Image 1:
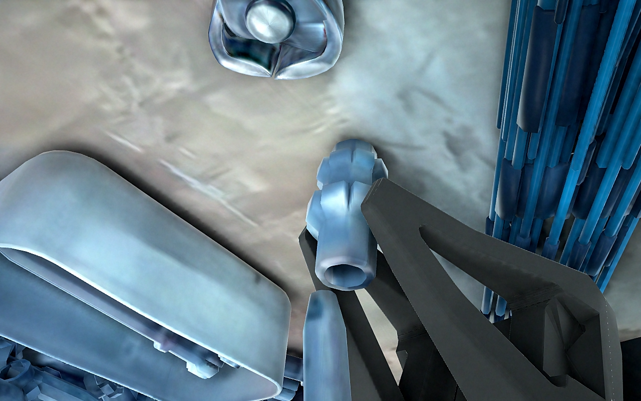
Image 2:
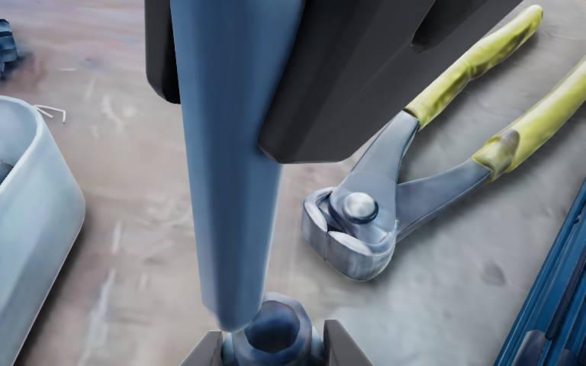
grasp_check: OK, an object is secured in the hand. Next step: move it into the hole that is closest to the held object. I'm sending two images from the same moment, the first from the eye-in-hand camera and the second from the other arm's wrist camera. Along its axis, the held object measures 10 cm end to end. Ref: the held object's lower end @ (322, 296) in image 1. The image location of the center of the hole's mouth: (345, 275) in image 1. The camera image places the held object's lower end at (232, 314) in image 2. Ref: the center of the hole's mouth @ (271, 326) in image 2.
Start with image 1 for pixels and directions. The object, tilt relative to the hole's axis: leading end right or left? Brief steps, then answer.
Leading end at (322, 296)
20 mm back along its center line: (326, 374)
If it were straight, that would be at (315, 374)
The difference has a component of 10.7 px right
At about 4.4 px/mm, that's 10.7 / 4.4 = 2.4 mm
Its tail end leans asin(2.4 / 20) = 7° that way, so its leading end points left
=> Left
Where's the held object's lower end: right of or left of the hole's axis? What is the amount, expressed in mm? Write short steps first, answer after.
Leading end at (322, 296), hole at (345, 275)
Gap along the axis ≈ 3.6 mm
Pushed straight in, it lands at (323, 284)
Its miss has a component of 20.6 px left
Scale that way ≈ 3.98 px/mm
Offset = 20.6 / 3.98 = 5.2 mm
=> 5.2 mm left
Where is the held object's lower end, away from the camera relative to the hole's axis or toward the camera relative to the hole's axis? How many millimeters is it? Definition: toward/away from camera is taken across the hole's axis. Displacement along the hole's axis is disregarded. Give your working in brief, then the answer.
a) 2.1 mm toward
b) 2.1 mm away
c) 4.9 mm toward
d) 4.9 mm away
Image 1: leading end at (322, 296), hole at (345, 275)
Image 2: leading end at (232, 314), hole at (271, 326)
Let g be the gap along the axis, d the offset away from image 1's camera, and s the offset to the right in image 1
s ≈ -5.2 mm
In image 1 it looks 5.6 mm out along the axis: 0.85 g + 0.53 d + 0.01 s = 5.6
In image 2 it looks 2.2 mm out along the axis: 0.43 g - 0.59 d - 0.68 s = 2.2
Solving: g = 3.6 mm, d = 4.9 mm
=> d
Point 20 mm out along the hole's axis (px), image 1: (340, 352)
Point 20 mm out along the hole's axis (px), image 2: (270, 269)
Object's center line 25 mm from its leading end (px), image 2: (234, 248)
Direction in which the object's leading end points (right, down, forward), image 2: [-0.10, 0.58, 0.81]
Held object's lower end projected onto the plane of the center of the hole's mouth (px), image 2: (233, 323)
